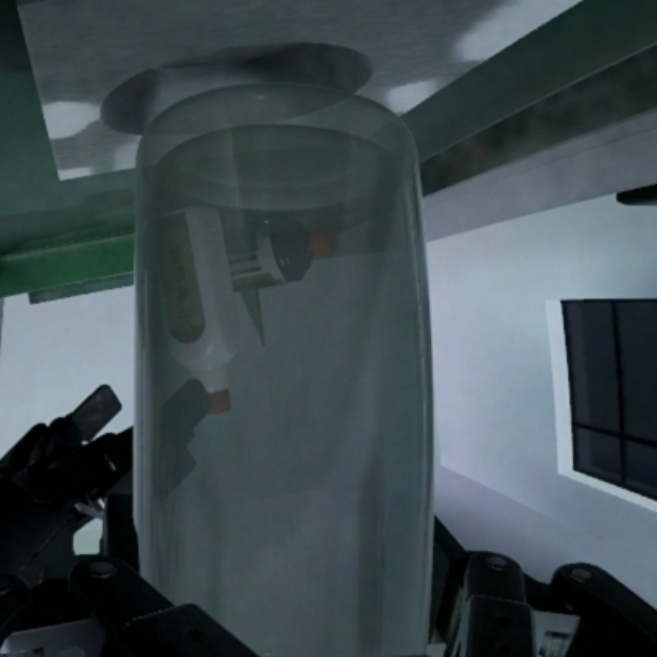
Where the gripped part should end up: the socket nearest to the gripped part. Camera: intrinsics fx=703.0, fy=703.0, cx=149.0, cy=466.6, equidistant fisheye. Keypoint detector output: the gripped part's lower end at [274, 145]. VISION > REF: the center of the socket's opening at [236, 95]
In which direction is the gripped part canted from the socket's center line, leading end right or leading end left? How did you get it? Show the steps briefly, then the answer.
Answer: Leading end at [274, 145]
50 mm back along its center line: [281, 349]
If it were straight, that would be at [309, 349]
The difference has a component of 27.8 px left
At about 4.3 px/mm, that's 27.8 / 4.3 = 6.5 mm
Its rear end leans asin(6.5 / 50) = 7° that way, so its leading end points right
=> Right
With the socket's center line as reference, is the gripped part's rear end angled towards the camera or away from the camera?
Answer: Towards
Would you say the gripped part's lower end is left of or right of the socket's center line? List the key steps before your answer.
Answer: Leading end at [274, 145], socket at [236, 95]
Gap along the axis ≈ 14.4 mm
Pushed straight in, it lands at [262, 90]
Its miss has a component of 26.5 px right
Scale that way ≈ 4.13 px/mm
Offset = 26.5 / 4.13 = 6.4 mm
=> Right
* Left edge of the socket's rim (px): [100, 123]
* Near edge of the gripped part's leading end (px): [267, 76]
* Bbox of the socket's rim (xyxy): [100, 42, 374, 135]
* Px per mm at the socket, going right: 4.1
